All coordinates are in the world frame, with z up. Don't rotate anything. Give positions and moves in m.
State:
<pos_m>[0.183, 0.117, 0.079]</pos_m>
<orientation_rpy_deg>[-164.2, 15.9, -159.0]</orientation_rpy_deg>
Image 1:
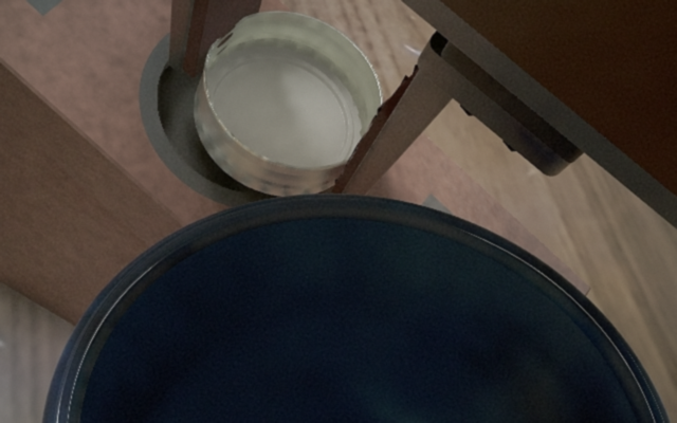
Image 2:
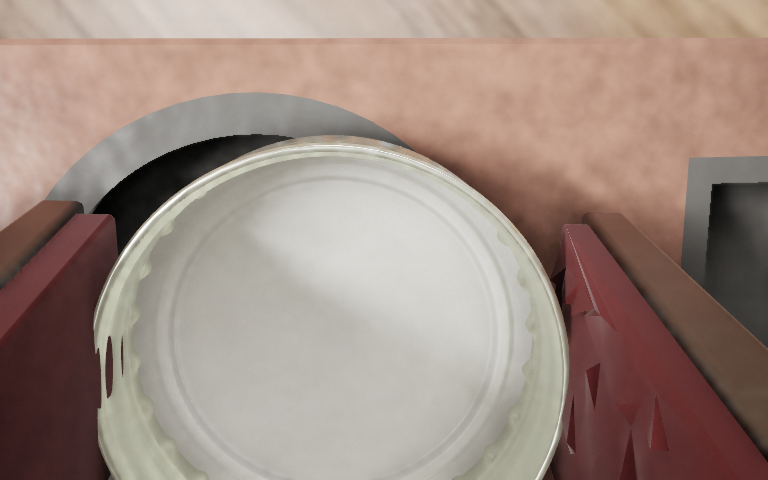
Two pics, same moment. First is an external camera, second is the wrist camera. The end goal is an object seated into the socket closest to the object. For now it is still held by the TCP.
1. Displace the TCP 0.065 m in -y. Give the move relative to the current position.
[0.000, -0.065, 0.000]
